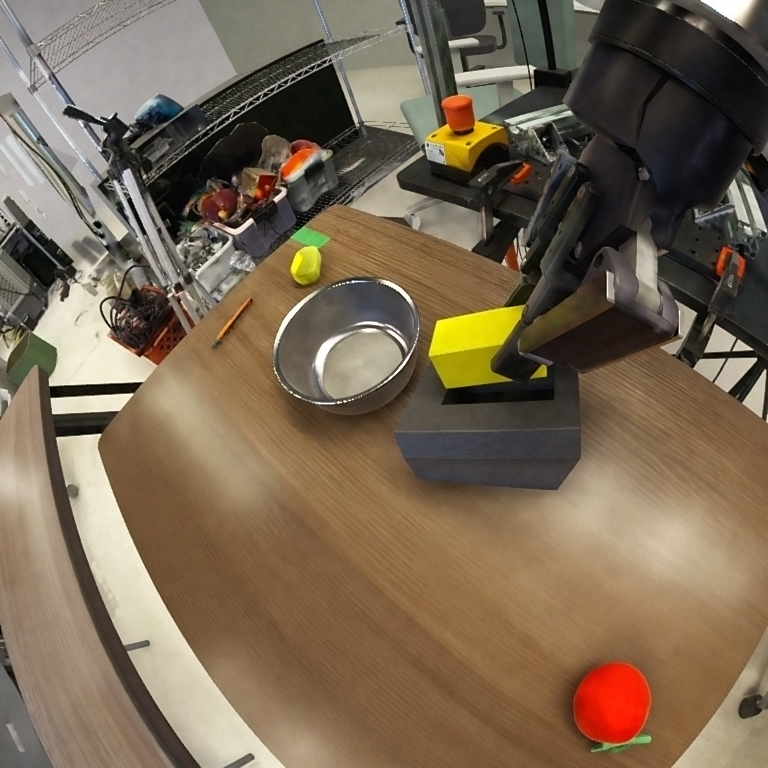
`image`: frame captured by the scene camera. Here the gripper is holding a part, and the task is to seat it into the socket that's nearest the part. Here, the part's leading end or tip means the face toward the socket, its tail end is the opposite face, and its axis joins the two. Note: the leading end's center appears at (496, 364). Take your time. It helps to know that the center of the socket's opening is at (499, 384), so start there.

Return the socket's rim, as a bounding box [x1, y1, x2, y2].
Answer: [440, 364, 555, 405]

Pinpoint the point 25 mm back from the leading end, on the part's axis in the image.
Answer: (484, 333)

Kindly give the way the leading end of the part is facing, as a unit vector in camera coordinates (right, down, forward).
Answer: [0.45, 0.64, 0.62]

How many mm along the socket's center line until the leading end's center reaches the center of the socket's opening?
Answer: 9.9 mm

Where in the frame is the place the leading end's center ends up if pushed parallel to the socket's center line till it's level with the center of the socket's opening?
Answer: (499, 378)

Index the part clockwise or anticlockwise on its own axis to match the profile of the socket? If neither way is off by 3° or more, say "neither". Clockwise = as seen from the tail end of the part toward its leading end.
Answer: neither

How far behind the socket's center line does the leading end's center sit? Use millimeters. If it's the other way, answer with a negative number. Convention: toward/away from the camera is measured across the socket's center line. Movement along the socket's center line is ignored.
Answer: +5.9

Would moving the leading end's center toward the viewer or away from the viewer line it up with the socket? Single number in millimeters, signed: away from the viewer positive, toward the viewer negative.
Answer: -5.9

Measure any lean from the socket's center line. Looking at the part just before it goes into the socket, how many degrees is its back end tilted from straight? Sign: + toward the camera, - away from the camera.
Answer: +13.4°

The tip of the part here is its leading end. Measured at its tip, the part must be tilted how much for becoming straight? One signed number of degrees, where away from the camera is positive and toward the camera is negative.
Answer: -13.4°

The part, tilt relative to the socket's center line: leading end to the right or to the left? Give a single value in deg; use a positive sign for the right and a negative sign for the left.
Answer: +6.3

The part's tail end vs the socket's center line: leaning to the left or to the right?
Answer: left

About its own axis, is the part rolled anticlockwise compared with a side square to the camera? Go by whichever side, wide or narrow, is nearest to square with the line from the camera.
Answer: no
